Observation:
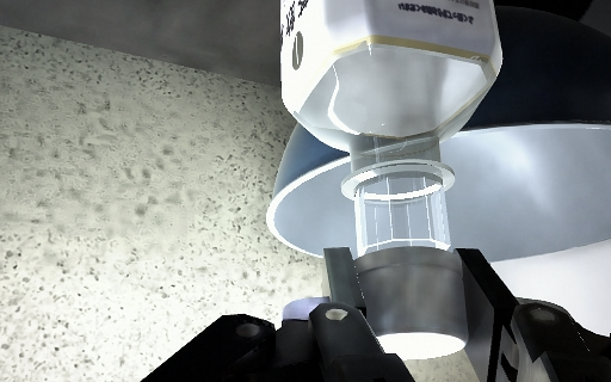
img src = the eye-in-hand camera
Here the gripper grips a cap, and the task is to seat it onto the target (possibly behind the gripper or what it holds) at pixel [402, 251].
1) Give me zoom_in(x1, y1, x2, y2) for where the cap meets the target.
zoom_in(340, 210, 510, 380)
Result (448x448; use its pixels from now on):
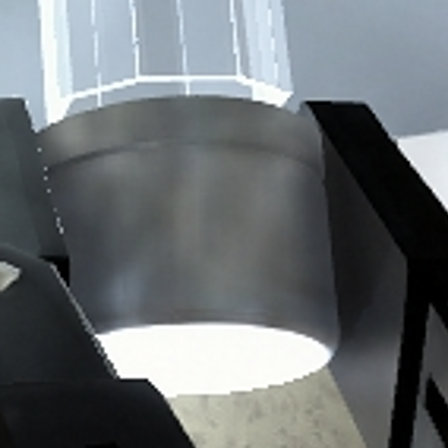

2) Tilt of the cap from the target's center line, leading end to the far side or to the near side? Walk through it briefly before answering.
If it were straight, the cap would be seen about 77° from end-on
It's seen about 69° from end-on
Its back end leans 77 - 69 = 8° to the near side, so its leading end points to the far side
Final answer: far side

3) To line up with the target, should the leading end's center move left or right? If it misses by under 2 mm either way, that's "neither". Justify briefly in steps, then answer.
Leading end at [166, 154], target at [166, 109]
Gap along the axis ≈ 5.6 mm
Pushed straight on, it lands at [161, 101]
Its miss has a component of 3.6 px left
Scale that way ≈ 9.53 px/mm
Offset = 3.6 / 9.53 = 0.4 mm
Final answer: neither

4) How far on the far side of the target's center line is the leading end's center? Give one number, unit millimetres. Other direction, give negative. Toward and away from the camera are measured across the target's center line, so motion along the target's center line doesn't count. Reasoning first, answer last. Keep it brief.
Leading end at [166, 154], target at [166, 109]
Gap along the axis ≈ 5.6 mm
Pushed straight on, it lands at [161, 101]
Its miss has a component of 8.1 px to the near side
Scale that way ≈ 2.36 px/mm
Offset = 8.1 / 2.36 = 3.4 mm
Final answer: -3.4

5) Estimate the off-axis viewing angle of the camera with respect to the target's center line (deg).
76

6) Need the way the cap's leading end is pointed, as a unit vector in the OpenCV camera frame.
[0.00, -0.87, 0.49]
